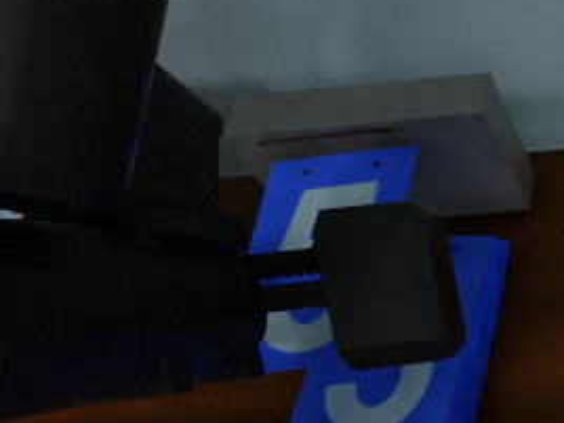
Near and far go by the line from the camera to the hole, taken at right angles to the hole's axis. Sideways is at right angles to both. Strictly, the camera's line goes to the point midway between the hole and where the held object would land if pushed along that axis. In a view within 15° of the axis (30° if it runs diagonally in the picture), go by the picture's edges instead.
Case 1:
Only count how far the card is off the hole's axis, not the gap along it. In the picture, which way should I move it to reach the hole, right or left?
left
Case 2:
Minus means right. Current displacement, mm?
-9 mm
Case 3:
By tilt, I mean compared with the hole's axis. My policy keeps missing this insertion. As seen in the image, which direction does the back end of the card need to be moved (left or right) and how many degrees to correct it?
Left, 3 degrees
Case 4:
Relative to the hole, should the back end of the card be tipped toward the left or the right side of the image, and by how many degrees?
Toward the left side, 3 degrees
